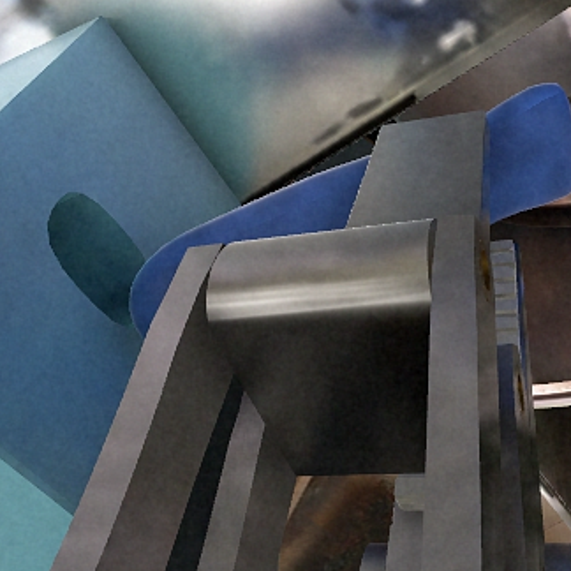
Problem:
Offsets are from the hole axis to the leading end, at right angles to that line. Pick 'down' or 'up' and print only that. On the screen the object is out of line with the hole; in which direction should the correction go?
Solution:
up
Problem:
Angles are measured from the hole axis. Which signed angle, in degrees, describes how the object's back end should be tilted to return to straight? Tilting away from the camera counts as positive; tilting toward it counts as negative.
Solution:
-14.0°
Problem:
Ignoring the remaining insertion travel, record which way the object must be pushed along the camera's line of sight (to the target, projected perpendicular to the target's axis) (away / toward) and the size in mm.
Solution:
Away, 1.1 mm
